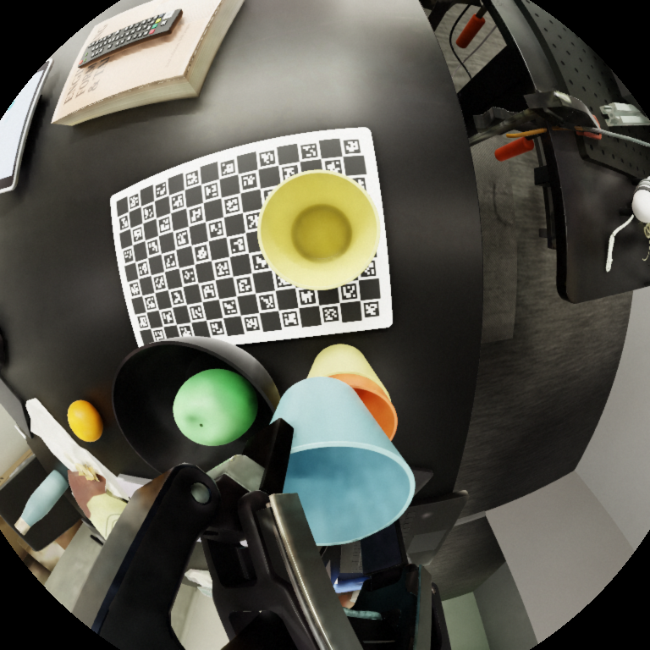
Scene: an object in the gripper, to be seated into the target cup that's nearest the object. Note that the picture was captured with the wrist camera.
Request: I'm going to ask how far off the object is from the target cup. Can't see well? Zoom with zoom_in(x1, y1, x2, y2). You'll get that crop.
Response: zoom_in(140, 270, 420, 550)
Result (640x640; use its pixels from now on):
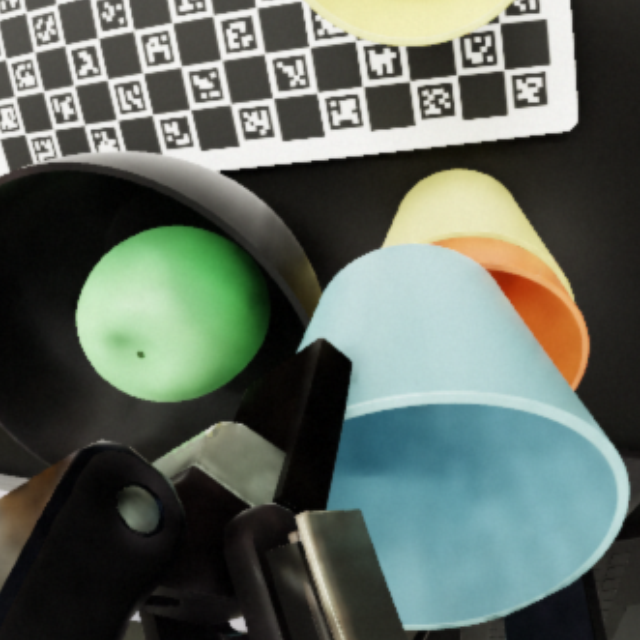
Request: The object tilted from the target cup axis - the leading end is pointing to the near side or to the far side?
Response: Far side
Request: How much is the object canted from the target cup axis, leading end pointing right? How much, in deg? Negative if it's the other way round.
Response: -5
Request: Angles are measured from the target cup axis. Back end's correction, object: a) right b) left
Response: b
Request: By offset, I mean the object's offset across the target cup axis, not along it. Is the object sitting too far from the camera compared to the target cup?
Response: No
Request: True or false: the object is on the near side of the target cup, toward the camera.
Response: True
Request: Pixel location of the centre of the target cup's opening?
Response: (471, 363)
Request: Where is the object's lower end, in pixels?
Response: (412, 327)
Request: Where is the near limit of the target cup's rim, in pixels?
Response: (472, 269)
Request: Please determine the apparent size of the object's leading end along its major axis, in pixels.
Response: 189 px
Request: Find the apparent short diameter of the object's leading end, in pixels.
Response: 157 px
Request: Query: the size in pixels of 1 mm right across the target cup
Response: 3.1
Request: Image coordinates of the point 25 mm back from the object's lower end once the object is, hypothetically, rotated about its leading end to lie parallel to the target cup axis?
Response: (409, 381)
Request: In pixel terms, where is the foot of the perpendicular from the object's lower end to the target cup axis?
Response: (472, 373)
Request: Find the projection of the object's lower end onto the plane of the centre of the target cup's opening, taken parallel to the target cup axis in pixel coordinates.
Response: (412, 317)
